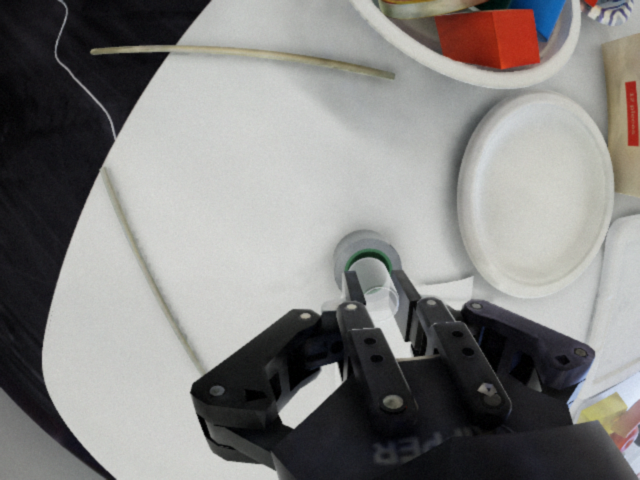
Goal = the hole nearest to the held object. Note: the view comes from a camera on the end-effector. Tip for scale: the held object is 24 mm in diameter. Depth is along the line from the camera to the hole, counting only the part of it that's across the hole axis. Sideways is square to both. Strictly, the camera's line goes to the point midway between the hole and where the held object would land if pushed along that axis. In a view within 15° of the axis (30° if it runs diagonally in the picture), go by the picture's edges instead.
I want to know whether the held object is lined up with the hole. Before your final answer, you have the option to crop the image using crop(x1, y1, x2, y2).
crop(300, 230, 400, 330)
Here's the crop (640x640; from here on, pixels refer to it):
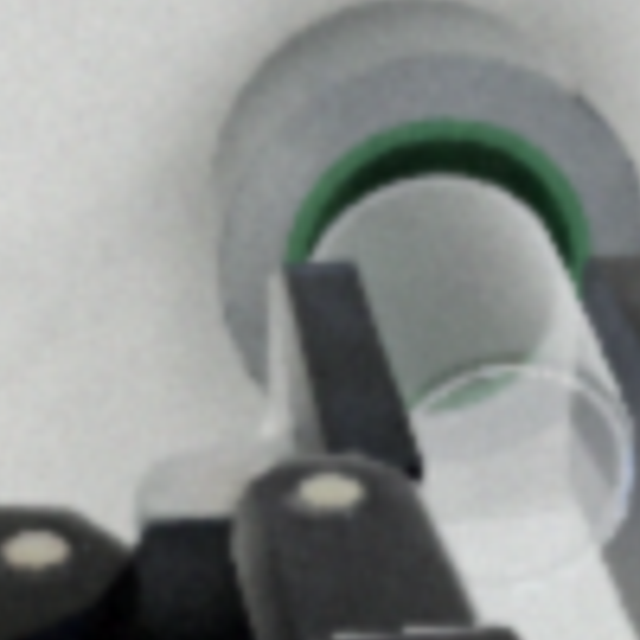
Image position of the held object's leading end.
[432, 301]
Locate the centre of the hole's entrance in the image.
[439, 268]
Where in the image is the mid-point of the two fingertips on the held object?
[460, 360]
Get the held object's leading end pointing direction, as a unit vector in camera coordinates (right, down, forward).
[-0.03, -0.29, 0.96]
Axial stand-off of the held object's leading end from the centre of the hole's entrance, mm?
7.3 mm
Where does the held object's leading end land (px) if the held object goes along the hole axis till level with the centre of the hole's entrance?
[421, 274]
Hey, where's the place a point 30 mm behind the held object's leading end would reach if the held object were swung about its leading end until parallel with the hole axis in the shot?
[485, 440]
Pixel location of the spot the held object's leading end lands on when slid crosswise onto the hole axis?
[451, 296]
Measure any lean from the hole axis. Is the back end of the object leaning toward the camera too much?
No
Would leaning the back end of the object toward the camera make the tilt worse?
No
